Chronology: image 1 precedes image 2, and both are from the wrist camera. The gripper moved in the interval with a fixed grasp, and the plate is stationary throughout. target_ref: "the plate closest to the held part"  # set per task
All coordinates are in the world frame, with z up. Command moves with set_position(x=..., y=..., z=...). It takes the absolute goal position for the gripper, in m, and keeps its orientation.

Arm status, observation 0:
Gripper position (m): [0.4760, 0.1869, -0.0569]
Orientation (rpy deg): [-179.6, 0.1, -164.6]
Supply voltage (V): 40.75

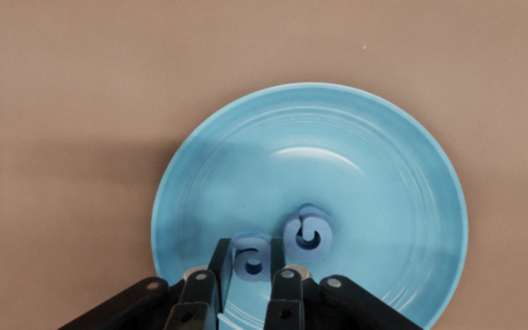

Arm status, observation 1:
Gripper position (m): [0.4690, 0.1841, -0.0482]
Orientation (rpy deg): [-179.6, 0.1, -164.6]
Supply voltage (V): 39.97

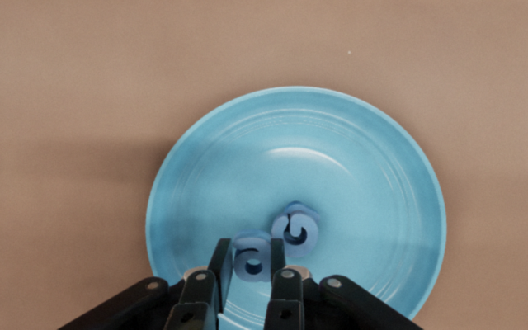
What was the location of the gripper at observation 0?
[0.4760, 0.1869, -0.0569]
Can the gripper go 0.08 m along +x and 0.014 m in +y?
set_position(x=0.5490, y=0.1981, z=-0.0482)
